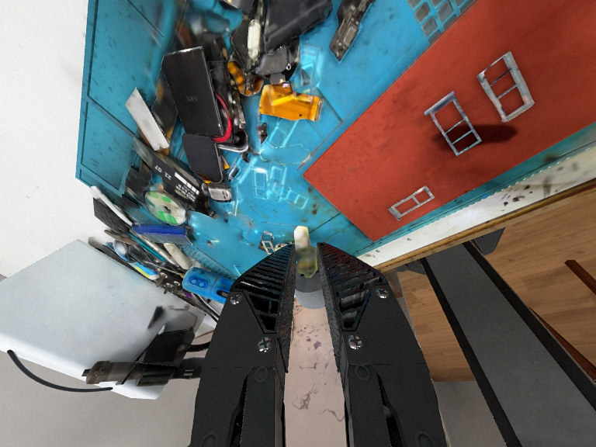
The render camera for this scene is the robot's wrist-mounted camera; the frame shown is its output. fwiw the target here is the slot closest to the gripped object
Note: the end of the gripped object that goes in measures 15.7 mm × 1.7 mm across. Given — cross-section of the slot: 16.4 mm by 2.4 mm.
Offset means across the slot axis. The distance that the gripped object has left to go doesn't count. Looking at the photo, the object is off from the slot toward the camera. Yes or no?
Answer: Yes
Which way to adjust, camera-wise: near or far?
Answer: Far.
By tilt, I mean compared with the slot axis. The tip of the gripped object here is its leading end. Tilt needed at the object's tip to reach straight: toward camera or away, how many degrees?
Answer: Away, 6°
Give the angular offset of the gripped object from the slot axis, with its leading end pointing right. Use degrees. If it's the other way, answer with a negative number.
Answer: -5
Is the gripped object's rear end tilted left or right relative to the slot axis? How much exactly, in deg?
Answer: Right, 5 degrees
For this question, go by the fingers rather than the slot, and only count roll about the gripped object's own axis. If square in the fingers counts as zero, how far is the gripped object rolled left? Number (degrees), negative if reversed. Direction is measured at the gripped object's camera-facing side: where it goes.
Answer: -4
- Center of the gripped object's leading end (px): (309,277)
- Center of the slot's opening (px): (310,273)
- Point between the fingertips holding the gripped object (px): (306,247)
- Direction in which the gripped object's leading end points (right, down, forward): [0.20, 0.88, 0.43]
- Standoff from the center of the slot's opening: 1.0 mm
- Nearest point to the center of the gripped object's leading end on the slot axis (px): (309,272)
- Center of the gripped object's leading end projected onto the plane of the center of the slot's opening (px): (309,278)
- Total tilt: 8 degrees
